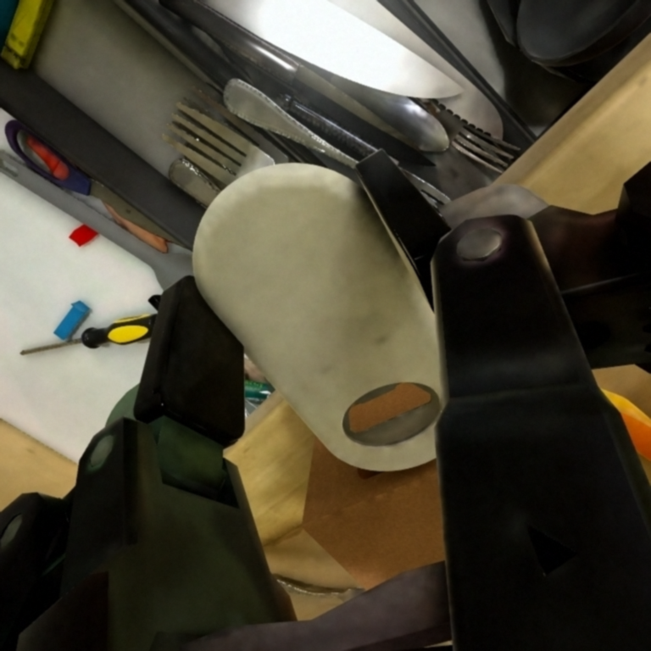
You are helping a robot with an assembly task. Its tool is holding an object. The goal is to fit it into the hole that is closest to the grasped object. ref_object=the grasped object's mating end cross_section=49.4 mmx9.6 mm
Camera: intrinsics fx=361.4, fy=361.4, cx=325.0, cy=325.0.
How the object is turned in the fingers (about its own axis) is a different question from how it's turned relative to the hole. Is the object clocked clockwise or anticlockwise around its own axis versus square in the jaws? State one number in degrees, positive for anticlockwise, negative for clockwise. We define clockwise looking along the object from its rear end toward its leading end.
0

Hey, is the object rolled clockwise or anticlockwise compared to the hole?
anticlockwise

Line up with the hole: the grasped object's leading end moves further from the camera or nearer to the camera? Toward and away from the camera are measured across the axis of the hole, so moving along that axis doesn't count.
further

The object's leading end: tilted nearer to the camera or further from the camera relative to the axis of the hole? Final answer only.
further

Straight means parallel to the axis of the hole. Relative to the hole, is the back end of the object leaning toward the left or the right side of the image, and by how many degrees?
Toward the right side, 2 degrees

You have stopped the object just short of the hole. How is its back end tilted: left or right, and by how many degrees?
Right, 2°
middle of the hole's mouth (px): (417, 442)
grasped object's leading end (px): (422, 457)
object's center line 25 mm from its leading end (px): (391, 411)
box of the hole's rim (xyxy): [357, 406, 487, 477]
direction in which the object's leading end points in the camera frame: [0.51, 0.74, 0.44]
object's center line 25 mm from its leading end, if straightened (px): (385, 408)
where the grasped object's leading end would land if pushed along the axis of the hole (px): (427, 464)
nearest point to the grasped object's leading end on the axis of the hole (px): (412, 435)
